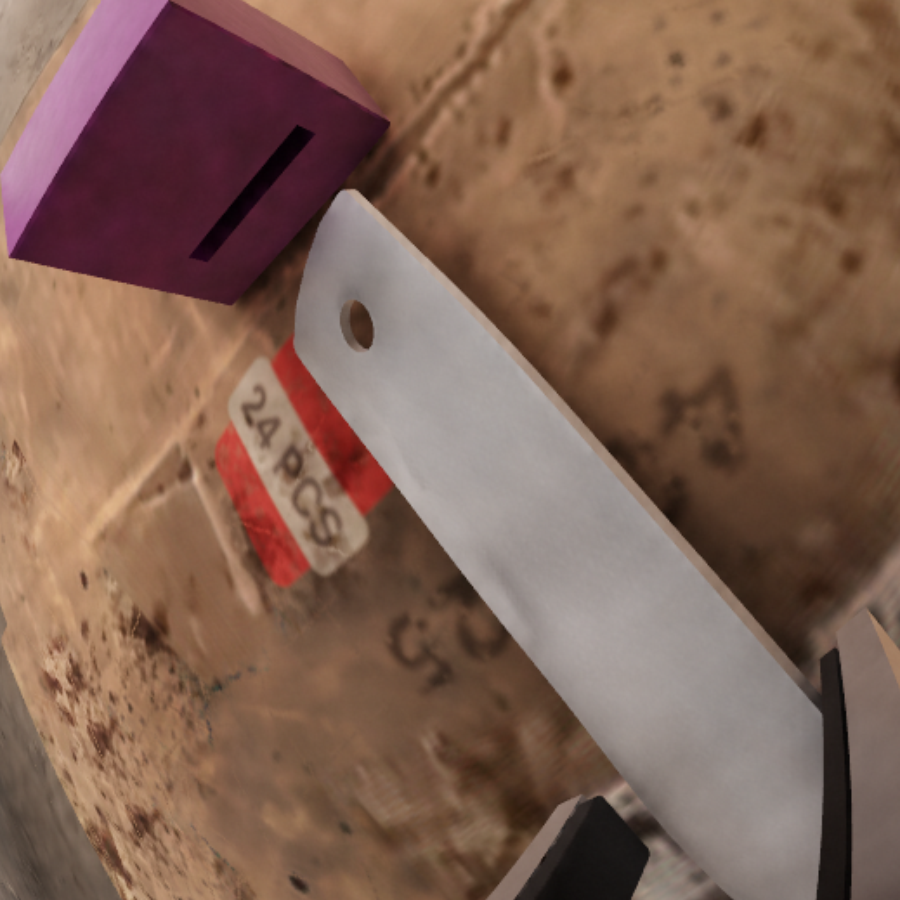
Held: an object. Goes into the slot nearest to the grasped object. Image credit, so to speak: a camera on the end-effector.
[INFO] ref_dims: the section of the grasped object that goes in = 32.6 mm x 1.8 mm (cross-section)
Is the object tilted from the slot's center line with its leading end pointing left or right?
Left

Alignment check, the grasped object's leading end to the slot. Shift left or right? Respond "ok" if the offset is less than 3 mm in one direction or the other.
Left

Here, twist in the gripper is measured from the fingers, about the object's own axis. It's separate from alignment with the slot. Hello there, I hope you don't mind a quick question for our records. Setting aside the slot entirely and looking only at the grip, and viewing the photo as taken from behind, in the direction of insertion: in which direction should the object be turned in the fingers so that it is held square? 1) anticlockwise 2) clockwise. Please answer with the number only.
2

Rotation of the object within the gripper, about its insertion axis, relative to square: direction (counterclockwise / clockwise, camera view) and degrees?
counterclockwise, 22°

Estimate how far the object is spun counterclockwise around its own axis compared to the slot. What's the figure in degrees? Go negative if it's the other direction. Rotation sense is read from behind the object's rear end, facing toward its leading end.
+23

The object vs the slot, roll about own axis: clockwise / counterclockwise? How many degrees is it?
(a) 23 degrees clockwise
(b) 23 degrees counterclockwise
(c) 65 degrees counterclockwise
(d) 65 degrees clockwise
b

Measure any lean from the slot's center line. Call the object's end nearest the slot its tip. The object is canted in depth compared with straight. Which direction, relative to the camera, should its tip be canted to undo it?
Toward the camera

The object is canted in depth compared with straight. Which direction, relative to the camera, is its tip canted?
Away from the camera

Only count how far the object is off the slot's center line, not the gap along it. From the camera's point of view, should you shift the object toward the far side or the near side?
The far side

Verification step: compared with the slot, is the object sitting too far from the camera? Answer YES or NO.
NO
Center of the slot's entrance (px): [248, 197]
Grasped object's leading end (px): [311, 260]
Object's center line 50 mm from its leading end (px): [514, 507]
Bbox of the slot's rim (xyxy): [188, 124, 315, 262]
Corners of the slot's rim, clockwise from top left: [297, 124], [315, 133], [207, 262], [188, 257]
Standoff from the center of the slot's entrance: 25.1 mm
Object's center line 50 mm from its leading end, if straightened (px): [462, 546]
